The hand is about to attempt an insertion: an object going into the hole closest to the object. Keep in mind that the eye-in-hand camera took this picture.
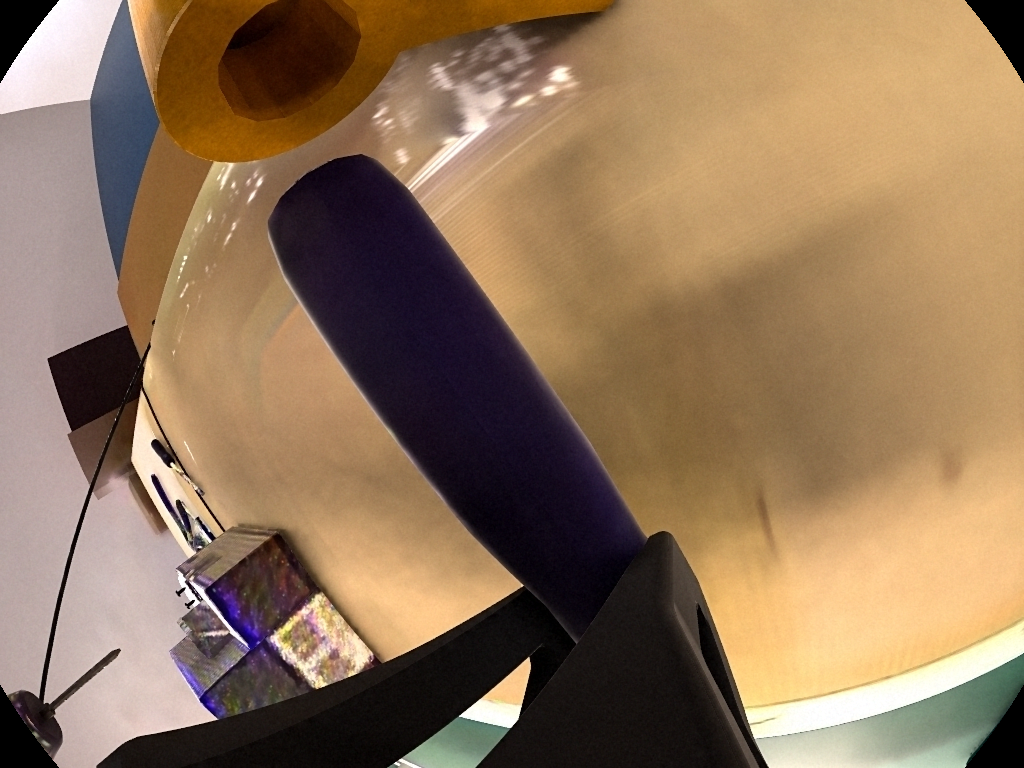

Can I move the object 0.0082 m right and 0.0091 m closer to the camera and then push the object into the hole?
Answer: Not yet. Tilt the object's rear end 5 degrees closer to the camera, pivoting on its leading end. Then make that move, and guide it straight in.
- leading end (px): [317, 190]
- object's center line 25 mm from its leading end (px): [405, 319]
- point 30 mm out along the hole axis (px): [382, 178]

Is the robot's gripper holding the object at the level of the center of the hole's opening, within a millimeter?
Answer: no
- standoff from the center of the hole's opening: 0.0193 m
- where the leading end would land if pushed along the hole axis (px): [271, 120]
